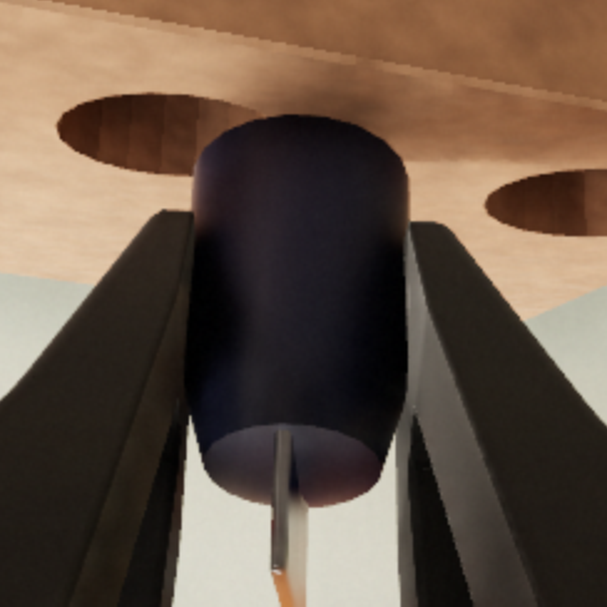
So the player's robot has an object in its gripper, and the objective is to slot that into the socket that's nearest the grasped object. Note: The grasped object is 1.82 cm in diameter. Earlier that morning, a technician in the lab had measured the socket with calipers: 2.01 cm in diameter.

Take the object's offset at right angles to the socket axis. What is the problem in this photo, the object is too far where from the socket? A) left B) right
B
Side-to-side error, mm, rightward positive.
11.1 mm
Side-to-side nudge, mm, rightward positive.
-11.1 mm
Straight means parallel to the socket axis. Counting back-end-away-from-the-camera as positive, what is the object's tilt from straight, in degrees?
-19 degrees
